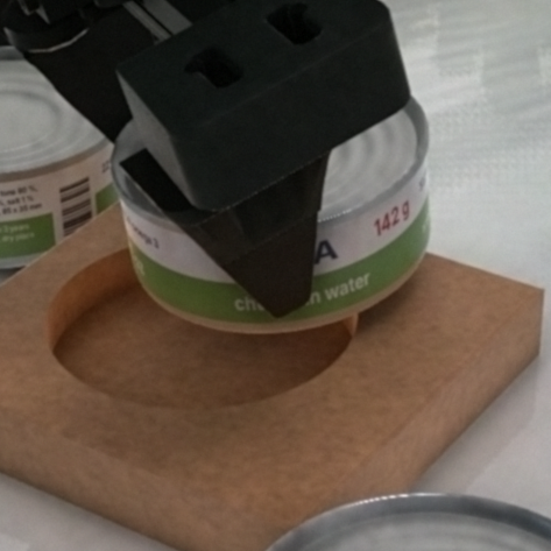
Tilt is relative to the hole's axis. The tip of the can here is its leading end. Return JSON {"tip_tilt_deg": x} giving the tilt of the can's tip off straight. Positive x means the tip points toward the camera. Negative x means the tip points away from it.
{"tip_tilt_deg": -2.5}

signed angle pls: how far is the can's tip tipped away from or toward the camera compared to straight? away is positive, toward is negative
+2.5°

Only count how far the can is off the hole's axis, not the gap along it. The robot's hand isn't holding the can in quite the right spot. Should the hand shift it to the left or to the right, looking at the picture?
It should shift it to the left.

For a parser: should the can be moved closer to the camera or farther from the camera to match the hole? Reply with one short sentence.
It should be moved closer to the camera.

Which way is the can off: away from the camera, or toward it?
away

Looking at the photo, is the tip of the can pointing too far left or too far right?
It's pointing too far right.

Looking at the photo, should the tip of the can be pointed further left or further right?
It should be pointed further left.

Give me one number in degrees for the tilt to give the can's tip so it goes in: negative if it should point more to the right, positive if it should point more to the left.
+5.5°
